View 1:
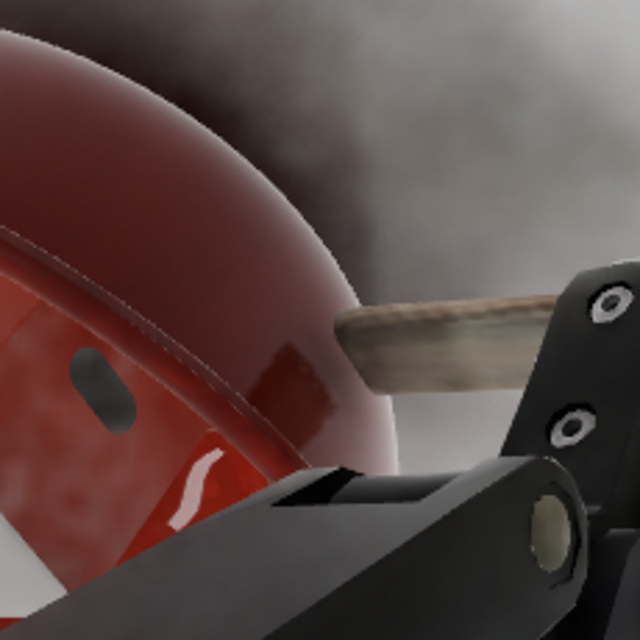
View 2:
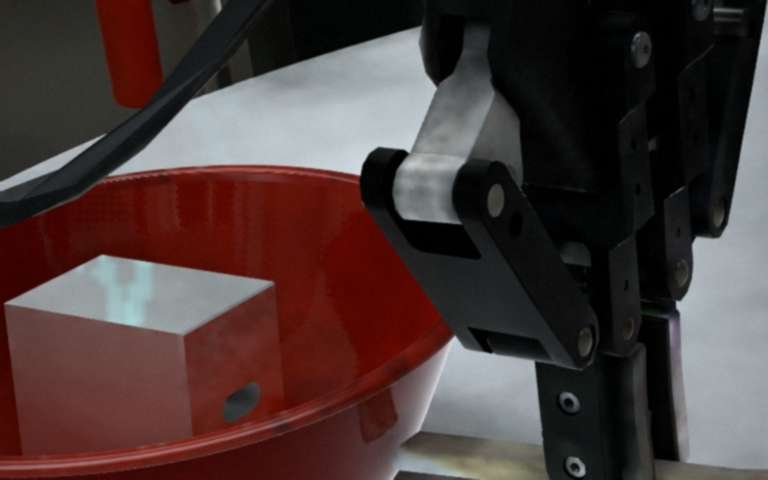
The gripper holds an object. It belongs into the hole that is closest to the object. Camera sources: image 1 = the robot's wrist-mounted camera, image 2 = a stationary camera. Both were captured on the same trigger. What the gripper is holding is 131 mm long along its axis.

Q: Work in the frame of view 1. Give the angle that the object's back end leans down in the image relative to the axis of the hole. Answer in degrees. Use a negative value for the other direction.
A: +3
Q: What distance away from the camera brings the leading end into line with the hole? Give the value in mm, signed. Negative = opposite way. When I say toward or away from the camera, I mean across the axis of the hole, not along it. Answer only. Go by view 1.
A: -3
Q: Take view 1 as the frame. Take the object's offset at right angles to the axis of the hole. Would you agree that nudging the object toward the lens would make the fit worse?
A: No
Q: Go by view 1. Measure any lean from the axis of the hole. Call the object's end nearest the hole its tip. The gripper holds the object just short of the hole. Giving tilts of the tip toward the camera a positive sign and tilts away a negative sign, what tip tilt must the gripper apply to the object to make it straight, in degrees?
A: +3°
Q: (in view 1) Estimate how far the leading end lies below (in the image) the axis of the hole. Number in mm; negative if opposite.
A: -1
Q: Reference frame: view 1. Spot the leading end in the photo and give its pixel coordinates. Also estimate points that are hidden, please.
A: (358, 352)
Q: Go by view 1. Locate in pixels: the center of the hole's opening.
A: (103, 390)
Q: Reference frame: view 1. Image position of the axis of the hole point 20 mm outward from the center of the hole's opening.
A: (204, 378)
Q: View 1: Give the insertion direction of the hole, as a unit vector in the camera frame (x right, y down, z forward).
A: [-0.86, 0.20, 0.48]
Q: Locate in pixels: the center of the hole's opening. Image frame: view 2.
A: (241, 402)
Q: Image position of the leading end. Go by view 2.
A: (405, 449)
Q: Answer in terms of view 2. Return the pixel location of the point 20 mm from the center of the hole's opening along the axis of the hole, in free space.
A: (314, 416)
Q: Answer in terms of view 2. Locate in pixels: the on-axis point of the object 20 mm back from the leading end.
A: (484, 458)
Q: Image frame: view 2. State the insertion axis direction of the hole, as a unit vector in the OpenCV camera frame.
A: [-0.85, -0.12, 0.52]
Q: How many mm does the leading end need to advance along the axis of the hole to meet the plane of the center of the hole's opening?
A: 44 mm
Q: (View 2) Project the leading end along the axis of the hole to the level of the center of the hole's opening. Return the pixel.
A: (239, 417)
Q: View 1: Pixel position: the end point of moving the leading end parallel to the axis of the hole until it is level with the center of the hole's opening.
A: (121, 382)
